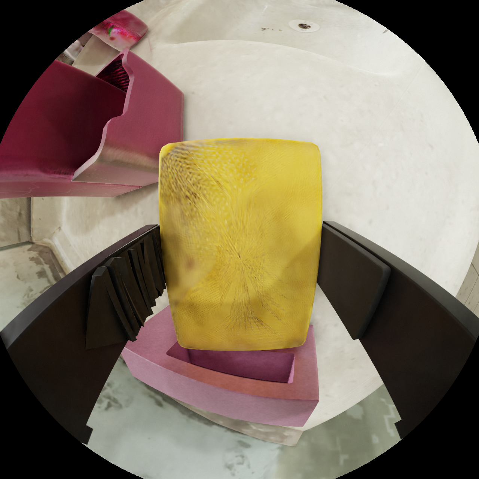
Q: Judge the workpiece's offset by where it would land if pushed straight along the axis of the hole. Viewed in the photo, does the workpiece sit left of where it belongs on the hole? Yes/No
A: No

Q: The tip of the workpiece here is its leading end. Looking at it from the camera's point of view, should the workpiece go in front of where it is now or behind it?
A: front

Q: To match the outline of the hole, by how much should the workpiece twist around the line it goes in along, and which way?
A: Clockwise, 16°.

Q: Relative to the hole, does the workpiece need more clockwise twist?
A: Yes.
